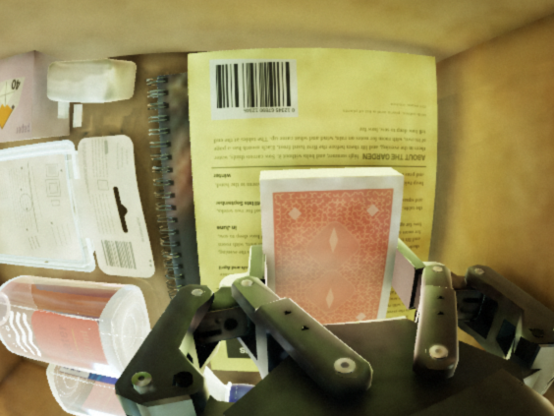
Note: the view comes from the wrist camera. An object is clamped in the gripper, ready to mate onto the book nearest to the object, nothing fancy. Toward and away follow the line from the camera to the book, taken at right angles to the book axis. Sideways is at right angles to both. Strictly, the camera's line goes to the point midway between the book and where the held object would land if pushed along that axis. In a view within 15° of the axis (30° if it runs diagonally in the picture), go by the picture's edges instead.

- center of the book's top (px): (318, 233)
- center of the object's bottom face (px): (325, 253)
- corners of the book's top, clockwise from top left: (184, 53), (436, 56), (406, 361), (211, 370)
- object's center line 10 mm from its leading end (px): (328, 262)
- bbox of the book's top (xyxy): [184, 53, 436, 370]
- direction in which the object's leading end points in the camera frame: [0.02, -0.31, 0.95]
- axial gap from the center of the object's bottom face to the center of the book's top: 10.6 mm
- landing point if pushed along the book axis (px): (322, 246)
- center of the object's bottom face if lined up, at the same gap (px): (321, 240)
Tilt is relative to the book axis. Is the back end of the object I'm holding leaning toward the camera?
No.
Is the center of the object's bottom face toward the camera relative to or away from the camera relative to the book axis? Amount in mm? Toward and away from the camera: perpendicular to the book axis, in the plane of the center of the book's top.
7.9 mm away
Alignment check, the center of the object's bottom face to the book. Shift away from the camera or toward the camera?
toward
